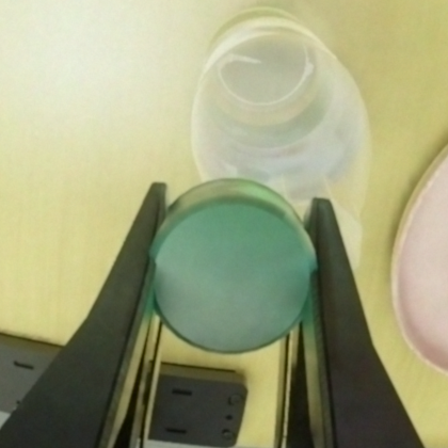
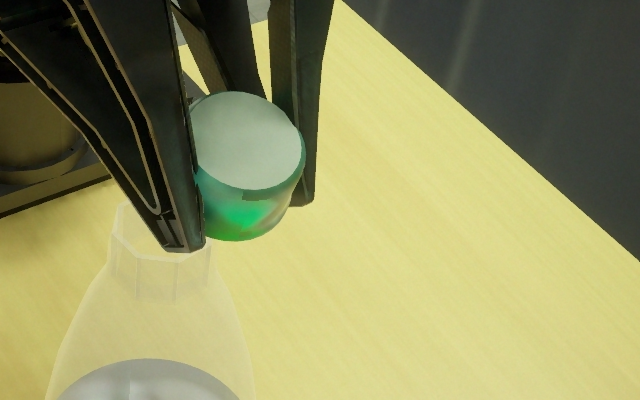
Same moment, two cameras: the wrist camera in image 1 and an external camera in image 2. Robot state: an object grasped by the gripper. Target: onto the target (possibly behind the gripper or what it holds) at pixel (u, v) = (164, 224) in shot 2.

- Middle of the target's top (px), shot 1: (306, 248)
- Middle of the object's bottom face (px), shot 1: (230, 254)
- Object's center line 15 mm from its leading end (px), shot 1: (231, 274)
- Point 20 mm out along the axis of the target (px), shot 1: (318, 299)
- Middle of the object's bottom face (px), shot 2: (225, 183)
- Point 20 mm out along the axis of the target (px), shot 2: (169, 162)
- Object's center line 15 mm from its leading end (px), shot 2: (240, 148)
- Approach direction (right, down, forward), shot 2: [-0.14, 0.71, 0.69]
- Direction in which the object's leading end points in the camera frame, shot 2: [-0.29, 0.53, 0.80]
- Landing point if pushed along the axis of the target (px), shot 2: (223, 201)
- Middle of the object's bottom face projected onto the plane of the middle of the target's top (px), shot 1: (230, 241)

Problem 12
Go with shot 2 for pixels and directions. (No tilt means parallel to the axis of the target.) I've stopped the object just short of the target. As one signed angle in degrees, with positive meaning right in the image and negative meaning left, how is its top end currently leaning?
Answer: 9°

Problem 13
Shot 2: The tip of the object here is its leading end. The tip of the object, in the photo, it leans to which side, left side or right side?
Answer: left

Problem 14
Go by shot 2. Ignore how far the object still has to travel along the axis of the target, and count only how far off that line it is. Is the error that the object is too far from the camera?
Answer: Yes

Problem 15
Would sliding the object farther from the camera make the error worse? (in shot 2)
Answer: Yes

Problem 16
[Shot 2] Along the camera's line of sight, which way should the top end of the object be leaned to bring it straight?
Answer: Away from the camera

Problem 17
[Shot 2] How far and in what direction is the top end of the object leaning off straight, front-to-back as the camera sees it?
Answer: 12° toward the camera

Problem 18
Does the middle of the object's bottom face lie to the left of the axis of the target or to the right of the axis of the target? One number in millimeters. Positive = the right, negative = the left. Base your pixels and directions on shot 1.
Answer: -16.0

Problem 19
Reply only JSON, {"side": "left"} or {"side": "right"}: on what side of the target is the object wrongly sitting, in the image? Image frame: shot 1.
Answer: {"side": "left"}

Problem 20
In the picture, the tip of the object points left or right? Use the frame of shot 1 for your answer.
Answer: left

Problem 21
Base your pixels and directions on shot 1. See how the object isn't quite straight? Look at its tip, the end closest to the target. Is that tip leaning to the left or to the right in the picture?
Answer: Left
